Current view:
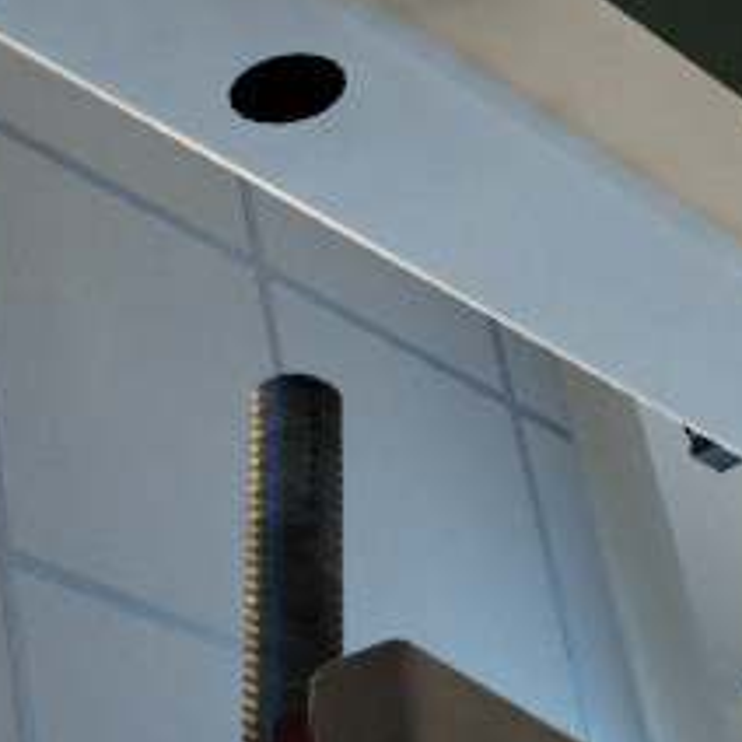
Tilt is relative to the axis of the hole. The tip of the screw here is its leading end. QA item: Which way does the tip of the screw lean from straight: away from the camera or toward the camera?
The tip leans 5° away from the camera.
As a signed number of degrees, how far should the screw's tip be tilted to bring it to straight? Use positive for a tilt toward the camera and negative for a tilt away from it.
+5°
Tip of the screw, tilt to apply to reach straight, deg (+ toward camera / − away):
5°
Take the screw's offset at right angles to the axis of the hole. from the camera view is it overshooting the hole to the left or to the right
to the left
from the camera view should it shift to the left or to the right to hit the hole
to the right
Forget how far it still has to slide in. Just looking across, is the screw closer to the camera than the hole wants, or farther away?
farther away
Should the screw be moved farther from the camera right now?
No
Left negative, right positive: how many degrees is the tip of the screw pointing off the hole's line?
9°
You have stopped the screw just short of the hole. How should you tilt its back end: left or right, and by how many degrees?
Right, 9°
